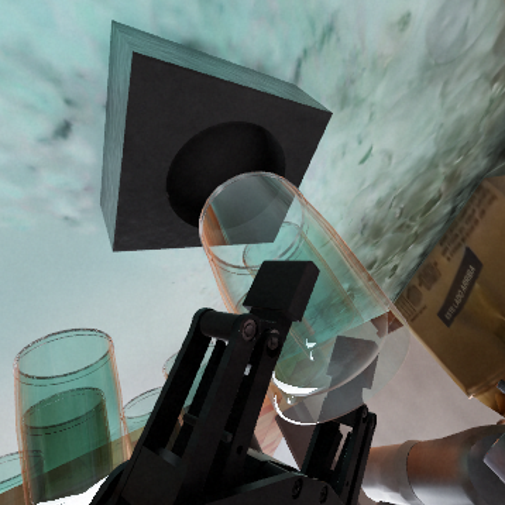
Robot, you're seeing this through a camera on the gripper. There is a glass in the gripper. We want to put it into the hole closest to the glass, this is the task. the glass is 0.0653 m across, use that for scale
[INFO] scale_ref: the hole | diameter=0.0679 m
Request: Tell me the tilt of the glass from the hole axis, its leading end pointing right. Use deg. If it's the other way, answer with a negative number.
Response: 1

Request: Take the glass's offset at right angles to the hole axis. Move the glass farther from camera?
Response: No

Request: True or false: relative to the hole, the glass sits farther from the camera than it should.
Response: True

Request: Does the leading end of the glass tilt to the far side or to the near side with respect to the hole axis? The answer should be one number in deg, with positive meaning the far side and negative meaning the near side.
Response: 17

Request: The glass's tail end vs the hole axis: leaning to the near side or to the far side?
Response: Near side
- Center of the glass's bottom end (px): (254, 223)
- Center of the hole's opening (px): (231, 182)
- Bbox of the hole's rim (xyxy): [166, 121, 285, 230]
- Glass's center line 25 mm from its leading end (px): (267, 244)
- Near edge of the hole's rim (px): (197, 133)
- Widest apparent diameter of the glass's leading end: 109 px
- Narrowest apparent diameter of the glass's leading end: 93 px
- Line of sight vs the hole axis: 40°
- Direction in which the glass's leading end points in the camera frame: [-0.39, -0.50, 0.77]
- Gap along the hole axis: 11.2 mm
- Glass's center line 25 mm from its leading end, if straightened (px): (274, 251)
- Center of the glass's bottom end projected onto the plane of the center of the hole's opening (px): (247, 212)
